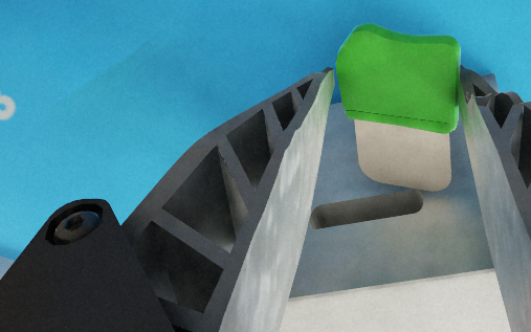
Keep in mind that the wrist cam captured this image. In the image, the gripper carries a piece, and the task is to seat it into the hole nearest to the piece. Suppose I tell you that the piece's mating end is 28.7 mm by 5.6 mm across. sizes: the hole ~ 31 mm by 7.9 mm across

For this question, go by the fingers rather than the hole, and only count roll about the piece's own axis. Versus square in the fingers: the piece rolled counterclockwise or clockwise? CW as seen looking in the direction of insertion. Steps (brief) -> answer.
Across its leading end, its midline runs from [368, 180] to [442, 193]
Square in the fingers, that would run from [367, 188] to [443, 184]
So it's rolled about 16° clockwise
So: Clockwise
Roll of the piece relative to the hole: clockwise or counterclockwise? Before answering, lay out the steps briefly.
Across its leading end, its midline runs from [368, 180] to [442, 193]
Matched to the hole, that would run from [367, 188] to [443, 184]
So it's rolled about 16° clockwise
So: Clockwise
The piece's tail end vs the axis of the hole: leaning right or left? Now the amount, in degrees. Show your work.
Leading end at [405, 186]
30 mm back along its center line: [398, 95]
If it were straight, that would be at [376, 98]
The difference has a component of 20.6 px right
At about 4.2 px/mm, that's 20.6 / 4.2 = 4.9 mm
Its tail end leans asin(4.9 / 30) = 9° that way, so its leading end points left
So: Right, 9°
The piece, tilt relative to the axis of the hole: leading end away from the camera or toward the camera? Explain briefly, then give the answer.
If it were straight, the piece would be seen about 45° from end-on
It's seen about 43° from end-on
Its tail end leans 45 - 43 = 2° toward the camera, so its leading end points away from the camera
So: Away
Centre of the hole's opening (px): [365, 209]
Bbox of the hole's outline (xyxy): [307, 187, 424, 230]
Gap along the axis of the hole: 2.3 mm
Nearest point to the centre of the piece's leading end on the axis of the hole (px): [363, 203]
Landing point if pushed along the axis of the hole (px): [407, 192]
